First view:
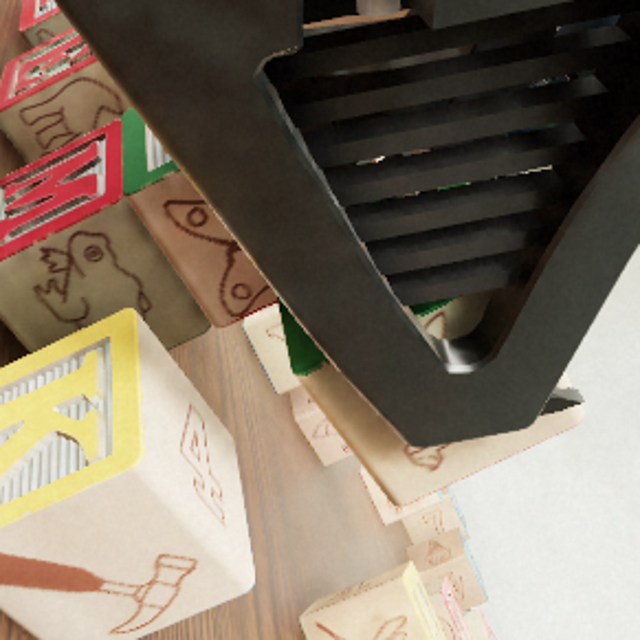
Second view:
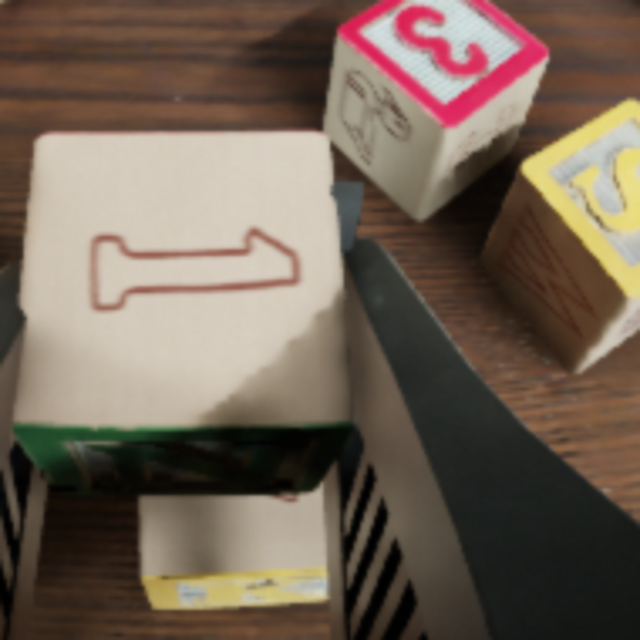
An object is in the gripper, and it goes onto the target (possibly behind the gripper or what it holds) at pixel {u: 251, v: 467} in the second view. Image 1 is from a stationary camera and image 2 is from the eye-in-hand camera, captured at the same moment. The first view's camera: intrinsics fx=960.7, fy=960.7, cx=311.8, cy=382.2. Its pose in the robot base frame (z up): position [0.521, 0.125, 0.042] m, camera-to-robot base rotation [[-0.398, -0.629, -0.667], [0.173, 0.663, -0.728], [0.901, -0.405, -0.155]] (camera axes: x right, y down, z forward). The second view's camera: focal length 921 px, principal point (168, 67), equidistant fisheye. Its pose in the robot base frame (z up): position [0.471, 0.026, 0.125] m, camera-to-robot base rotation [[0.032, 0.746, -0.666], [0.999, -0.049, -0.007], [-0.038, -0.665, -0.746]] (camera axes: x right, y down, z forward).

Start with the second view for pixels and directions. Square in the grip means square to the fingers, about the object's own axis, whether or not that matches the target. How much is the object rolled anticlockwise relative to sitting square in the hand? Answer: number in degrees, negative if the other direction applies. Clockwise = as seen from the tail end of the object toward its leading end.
-1
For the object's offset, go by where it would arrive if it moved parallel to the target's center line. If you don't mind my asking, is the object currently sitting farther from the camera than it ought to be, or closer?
farther
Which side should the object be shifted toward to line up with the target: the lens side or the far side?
the lens side
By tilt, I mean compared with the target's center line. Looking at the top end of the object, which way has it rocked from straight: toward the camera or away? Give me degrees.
Toward the camera, 4°
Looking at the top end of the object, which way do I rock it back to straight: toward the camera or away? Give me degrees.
Away from the camera, 4°
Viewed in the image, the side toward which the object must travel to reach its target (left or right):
Right
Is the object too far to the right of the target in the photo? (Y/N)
N
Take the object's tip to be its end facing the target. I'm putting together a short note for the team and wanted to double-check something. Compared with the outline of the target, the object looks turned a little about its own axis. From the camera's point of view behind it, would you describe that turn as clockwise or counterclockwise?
Clockwise
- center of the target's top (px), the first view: (196, 444)
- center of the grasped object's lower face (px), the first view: (329, 379)
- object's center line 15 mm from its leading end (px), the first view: (423, 331)
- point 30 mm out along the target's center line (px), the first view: (399, 353)
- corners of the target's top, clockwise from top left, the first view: (134, 302), (234, 434), (258, 589), (143, 459)
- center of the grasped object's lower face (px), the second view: (184, 373)
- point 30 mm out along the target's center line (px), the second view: (263, 385)
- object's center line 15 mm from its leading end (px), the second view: (183, 328)
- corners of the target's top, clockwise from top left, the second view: (138, 370), (350, 359), (375, 566), (140, 580)
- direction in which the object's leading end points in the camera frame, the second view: [0.03, 0.61, 0.79]
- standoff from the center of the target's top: 18.7 mm
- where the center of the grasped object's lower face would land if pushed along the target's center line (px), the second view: (188, 425)
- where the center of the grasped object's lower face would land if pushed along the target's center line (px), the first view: (212, 431)
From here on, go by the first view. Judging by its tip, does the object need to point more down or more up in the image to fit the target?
up
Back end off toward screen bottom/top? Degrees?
Toward screen top, 3°
